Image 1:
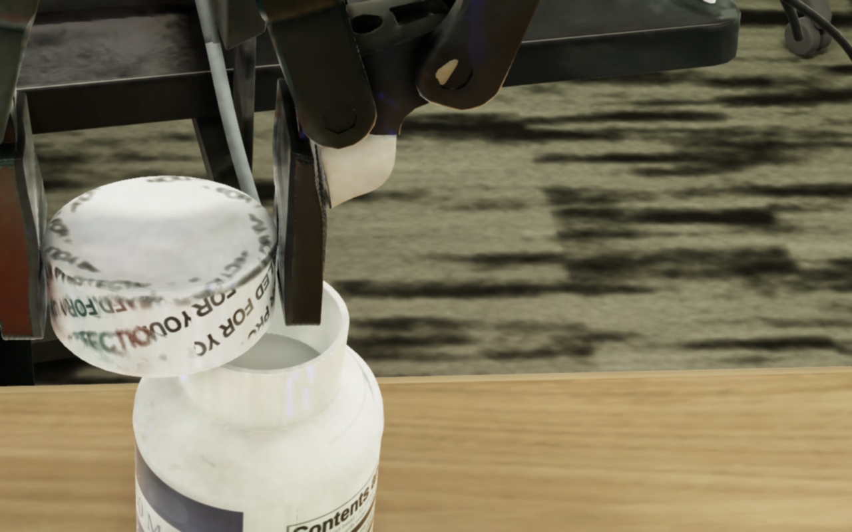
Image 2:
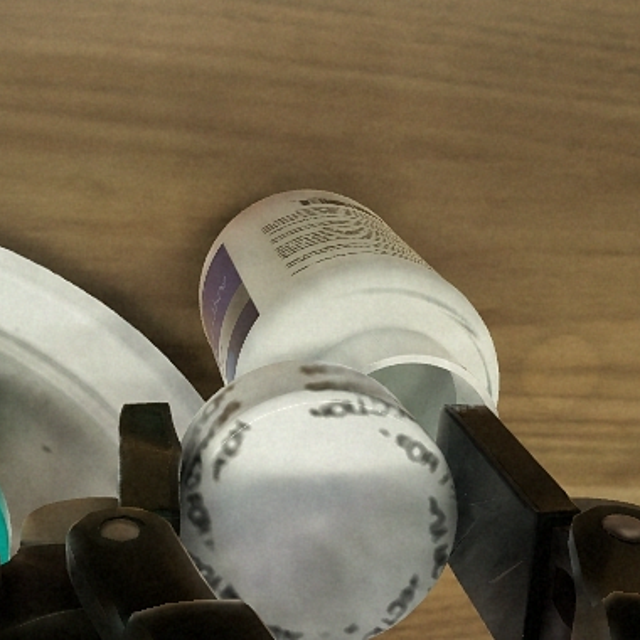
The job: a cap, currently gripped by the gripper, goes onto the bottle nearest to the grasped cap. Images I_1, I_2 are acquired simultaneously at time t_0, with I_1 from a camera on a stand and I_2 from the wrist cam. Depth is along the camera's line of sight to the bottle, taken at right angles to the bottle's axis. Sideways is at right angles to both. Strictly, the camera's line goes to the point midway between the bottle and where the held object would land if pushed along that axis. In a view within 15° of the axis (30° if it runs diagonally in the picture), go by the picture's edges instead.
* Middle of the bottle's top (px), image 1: [263, 316]
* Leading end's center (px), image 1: [163, 315]
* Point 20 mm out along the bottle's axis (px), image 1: [266, 226]
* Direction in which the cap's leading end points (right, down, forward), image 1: [-0.05, 0.83, 0.55]
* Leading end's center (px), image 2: [296, 476]
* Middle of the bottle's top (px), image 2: [404, 447]
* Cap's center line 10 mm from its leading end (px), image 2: [309, 503]
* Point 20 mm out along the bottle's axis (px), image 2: [446, 511]
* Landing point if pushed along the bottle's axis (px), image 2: [292, 466]
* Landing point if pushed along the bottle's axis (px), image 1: [163, 329]
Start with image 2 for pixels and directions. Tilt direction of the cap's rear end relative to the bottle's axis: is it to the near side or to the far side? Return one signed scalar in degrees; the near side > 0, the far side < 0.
5
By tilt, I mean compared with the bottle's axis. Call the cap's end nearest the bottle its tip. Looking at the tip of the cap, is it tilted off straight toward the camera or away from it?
Away
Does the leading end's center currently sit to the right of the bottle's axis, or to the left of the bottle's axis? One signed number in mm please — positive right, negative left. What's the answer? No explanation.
-17
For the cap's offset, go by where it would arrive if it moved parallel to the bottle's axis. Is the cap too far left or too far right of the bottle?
left
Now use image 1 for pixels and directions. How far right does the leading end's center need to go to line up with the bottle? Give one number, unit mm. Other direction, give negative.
17
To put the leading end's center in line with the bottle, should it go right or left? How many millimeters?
Right, 17 mm
